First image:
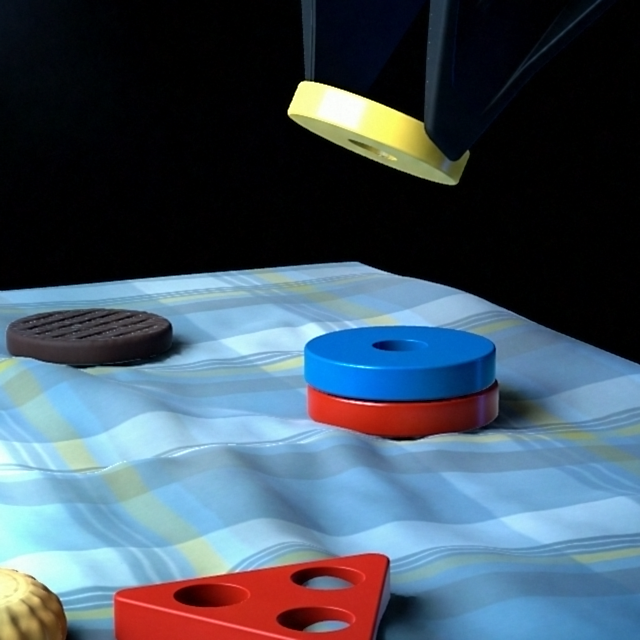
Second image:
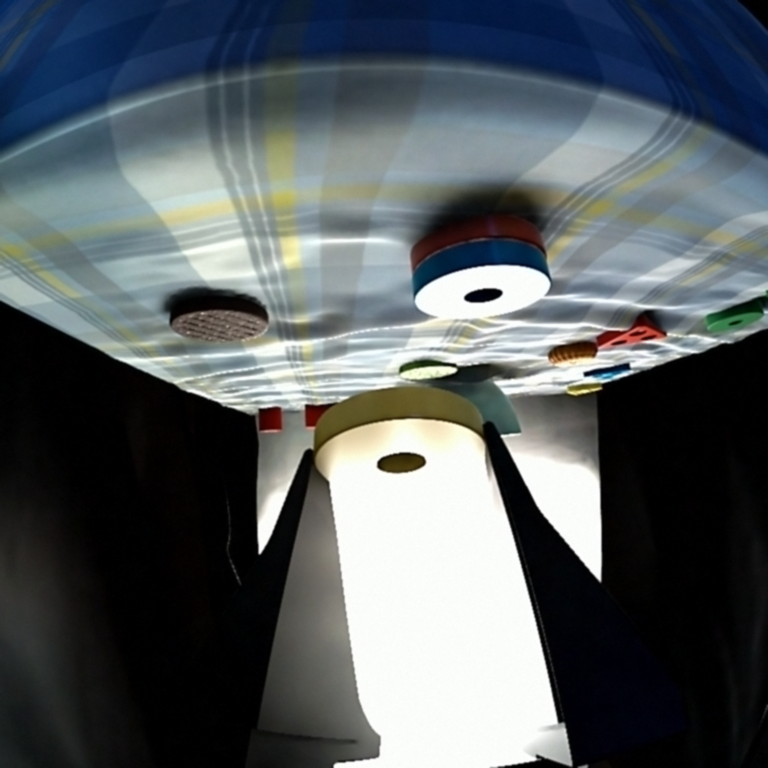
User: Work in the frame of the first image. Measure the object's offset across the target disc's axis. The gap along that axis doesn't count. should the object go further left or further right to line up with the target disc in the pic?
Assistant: further right
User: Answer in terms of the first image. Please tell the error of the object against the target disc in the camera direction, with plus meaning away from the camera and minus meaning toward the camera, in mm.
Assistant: +31.8 mm
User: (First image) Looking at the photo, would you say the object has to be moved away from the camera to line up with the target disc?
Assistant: No
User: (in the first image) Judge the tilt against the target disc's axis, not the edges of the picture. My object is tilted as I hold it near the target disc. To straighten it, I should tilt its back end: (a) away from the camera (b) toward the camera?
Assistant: b
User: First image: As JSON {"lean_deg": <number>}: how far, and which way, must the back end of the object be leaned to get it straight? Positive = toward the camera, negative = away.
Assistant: {"lean_deg": 14}
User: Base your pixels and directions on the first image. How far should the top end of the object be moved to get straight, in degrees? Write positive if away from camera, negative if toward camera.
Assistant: -14°
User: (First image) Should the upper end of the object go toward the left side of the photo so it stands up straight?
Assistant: Yes
